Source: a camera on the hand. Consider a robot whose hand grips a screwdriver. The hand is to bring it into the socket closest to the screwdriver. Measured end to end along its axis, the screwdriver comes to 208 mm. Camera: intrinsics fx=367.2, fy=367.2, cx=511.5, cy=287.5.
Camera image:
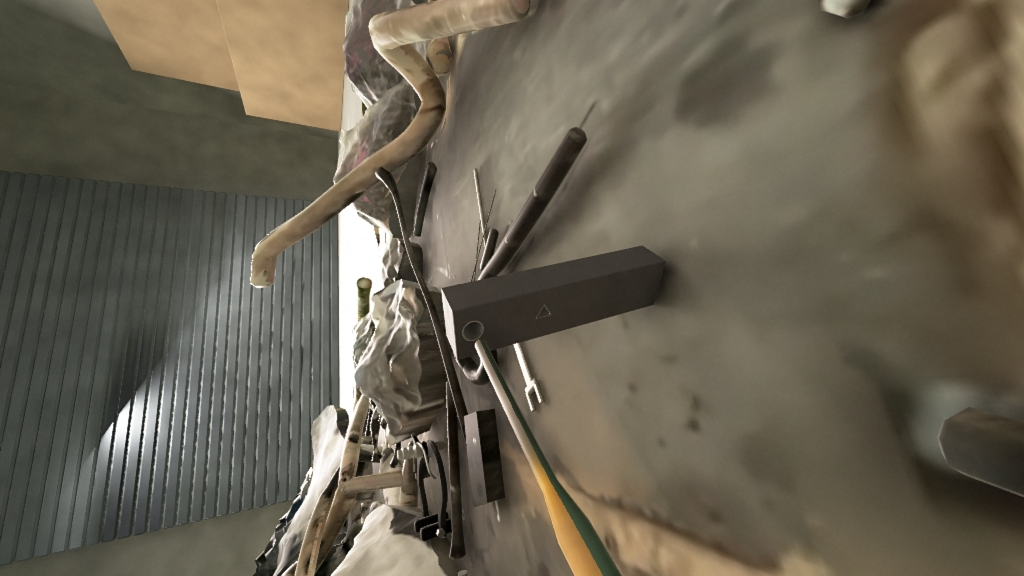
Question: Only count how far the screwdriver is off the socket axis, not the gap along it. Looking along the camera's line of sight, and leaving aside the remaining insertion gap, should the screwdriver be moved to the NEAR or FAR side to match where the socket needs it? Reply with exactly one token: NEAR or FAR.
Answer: FAR
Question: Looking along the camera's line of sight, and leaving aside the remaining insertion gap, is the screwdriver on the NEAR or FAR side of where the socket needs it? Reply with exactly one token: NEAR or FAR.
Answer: NEAR
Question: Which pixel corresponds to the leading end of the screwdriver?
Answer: x=479, y=343
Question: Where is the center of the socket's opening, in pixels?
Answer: x=473, y=331
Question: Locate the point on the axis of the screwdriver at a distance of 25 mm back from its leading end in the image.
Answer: x=507, y=395
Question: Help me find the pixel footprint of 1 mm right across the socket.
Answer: 2.6
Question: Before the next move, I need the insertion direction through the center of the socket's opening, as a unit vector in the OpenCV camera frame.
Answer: [-0.39, -0.52, 0.76]
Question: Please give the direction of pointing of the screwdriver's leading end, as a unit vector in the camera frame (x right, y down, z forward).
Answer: [-0.40, -0.51, 0.76]
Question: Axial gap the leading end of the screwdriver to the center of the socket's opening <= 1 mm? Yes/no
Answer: No
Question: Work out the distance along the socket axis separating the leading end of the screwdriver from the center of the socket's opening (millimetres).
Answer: 12
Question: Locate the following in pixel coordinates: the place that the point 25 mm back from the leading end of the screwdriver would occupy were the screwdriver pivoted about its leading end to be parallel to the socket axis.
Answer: x=506, y=396
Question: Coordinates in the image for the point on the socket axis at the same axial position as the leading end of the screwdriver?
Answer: x=483, y=351
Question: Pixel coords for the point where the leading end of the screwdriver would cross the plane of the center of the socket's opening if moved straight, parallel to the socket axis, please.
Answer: x=469, y=323
